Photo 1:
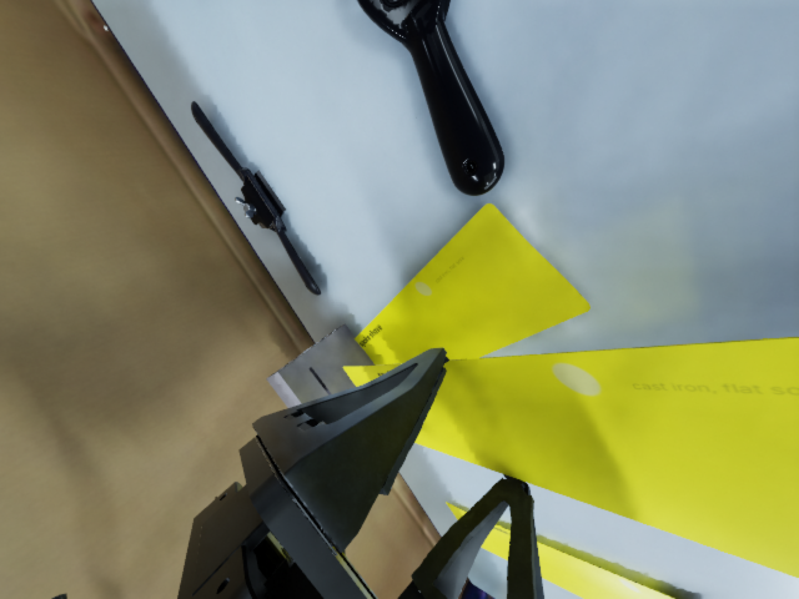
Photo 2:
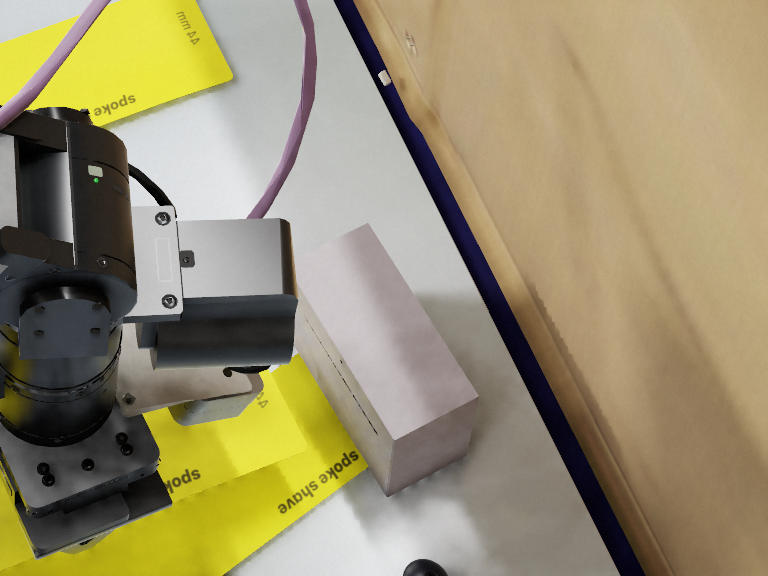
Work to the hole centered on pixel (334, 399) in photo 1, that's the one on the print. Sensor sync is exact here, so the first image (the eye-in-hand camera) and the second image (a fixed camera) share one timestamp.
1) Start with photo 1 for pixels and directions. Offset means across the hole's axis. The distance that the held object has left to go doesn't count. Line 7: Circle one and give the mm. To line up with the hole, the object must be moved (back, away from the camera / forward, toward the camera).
Forward, toward the camera, 16.7 mm

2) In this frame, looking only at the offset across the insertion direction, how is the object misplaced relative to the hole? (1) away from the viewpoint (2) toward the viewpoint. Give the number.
1

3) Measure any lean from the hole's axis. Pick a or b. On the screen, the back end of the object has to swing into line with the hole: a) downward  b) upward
b

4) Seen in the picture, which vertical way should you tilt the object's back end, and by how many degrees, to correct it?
Up, 7°

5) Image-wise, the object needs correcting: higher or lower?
Higher

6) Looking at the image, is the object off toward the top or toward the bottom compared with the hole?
It's off toward the bottom of the image.

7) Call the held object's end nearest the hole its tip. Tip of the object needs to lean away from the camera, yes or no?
No
